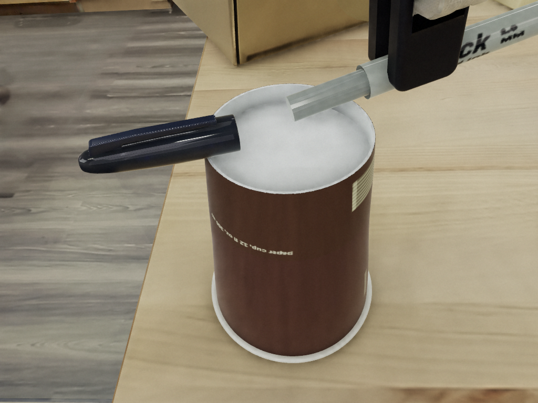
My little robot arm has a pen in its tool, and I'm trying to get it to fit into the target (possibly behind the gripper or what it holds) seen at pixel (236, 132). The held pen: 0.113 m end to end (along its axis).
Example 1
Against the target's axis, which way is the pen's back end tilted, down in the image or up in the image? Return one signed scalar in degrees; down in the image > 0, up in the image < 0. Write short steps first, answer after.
Leading end at [290, 109]
50 mm back along its center line: [427, 58]
If it were straight, that would be at [424, 83]
The difference has a component of 23.0 px up in the image
At about 2.95 px/mm, that's 23.0 / 2.95 = 7.8 mm
Its back end leans asin(7.8 / 50) = 9° that way, so its leading end points down in the image
Answer: -9
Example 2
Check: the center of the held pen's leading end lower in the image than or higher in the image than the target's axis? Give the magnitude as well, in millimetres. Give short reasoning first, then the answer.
Leading end at [290, 109], target at [236, 132]
Gap along the axis ≈ 19.6 mm
Pushed straight in, it lands at [234, 120]
Its miss has a component of 12.5 px up in the image
Scale that way ≈ 3.04 px/mm
Offset = 12.5 / 3.04 = 4.1 mm
Answer: higher, 4.1 mm
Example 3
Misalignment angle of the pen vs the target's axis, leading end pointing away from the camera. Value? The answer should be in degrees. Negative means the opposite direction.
5
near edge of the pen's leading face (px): [291, 109]
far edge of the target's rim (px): [235, 132]
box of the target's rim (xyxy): [233, 117, 240, 147]
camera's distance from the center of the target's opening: 13.3 cm
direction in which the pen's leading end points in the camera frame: [-0.94, 0.35, 0.00]
